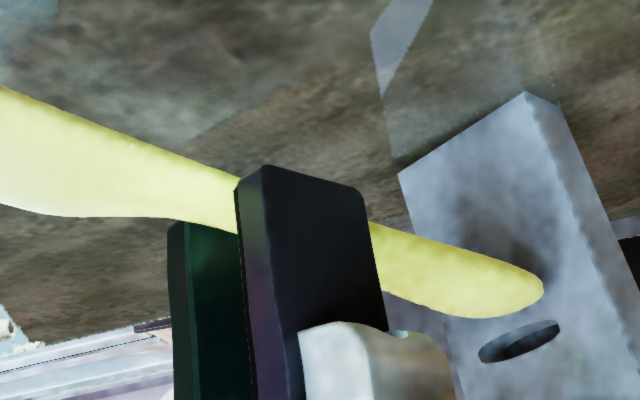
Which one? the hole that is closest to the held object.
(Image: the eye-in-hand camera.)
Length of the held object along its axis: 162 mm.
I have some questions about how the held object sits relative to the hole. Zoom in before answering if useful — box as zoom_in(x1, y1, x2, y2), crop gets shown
zoom_in(320, 100, 620, 400)
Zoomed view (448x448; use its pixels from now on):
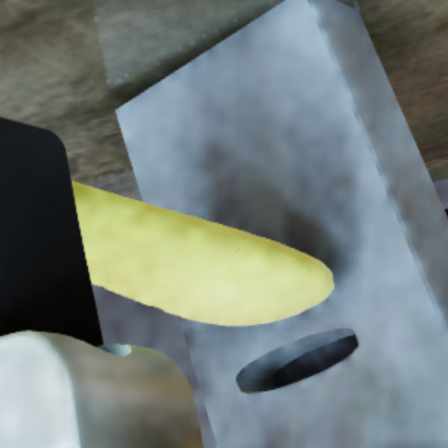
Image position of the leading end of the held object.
[301, 305]
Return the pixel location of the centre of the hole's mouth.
[294, 361]
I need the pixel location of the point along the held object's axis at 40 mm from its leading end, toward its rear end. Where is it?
[140, 255]
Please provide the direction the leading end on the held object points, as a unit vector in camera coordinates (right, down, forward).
[0.72, 0.26, 0.64]
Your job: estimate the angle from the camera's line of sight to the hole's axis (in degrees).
31°
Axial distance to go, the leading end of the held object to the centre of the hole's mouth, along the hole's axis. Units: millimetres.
2 mm
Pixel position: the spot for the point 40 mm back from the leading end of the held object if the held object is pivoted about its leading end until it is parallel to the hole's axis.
[144, 292]
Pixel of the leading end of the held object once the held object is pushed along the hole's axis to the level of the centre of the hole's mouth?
[308, 306]
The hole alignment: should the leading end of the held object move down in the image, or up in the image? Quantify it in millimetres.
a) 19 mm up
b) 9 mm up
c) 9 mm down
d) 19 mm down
c
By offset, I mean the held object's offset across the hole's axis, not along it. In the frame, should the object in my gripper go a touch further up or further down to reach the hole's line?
down
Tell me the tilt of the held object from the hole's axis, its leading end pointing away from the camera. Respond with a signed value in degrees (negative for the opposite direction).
-2
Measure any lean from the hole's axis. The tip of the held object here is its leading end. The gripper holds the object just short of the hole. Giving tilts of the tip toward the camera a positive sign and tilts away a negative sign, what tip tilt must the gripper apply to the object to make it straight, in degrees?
-2°
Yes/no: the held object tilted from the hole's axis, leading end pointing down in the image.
yes
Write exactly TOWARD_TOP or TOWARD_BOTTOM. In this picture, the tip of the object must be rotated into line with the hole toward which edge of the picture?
TOWARD_TOP
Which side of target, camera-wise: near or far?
Near.
